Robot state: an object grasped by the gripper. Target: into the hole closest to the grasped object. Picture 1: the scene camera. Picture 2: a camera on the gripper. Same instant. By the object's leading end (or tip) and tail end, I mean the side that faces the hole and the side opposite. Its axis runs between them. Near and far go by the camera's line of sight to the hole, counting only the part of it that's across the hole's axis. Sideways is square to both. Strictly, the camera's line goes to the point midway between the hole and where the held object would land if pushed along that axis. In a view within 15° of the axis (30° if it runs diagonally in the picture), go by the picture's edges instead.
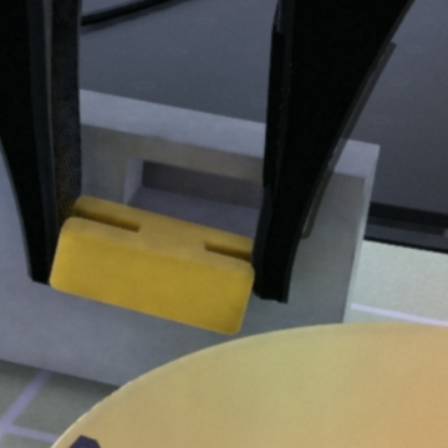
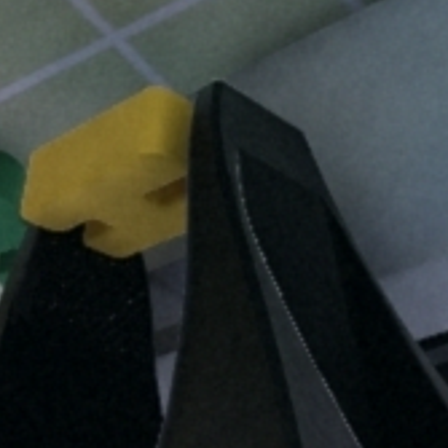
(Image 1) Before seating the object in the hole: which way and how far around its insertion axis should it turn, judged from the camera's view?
counterclockwise 7°

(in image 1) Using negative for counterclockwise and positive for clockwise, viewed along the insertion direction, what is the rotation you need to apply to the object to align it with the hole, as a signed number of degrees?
-7°

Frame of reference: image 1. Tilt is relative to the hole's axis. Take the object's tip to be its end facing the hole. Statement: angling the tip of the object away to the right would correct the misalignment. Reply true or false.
true

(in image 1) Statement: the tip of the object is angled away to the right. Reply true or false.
false

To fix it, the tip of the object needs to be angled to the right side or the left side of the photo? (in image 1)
It needs to be angled to the right side.

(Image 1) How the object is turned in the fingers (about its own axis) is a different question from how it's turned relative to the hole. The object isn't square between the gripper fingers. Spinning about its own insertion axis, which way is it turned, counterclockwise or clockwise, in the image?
clockwise

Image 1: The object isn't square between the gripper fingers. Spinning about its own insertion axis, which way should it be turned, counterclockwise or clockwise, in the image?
counterclockwise

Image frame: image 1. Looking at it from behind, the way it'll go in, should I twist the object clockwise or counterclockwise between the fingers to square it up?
counterclockwise

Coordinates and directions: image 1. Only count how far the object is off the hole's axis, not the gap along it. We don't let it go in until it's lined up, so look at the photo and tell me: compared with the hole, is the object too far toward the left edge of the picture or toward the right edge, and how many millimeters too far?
Toward the left edge, 4 mm

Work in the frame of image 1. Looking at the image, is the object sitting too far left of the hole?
Yes

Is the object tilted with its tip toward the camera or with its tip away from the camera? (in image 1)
It's tilted 11° with its tip away from the camera.

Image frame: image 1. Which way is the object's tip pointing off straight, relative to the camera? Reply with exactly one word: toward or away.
away

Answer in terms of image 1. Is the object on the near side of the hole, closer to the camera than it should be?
No

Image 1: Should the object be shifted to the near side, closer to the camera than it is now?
Yes
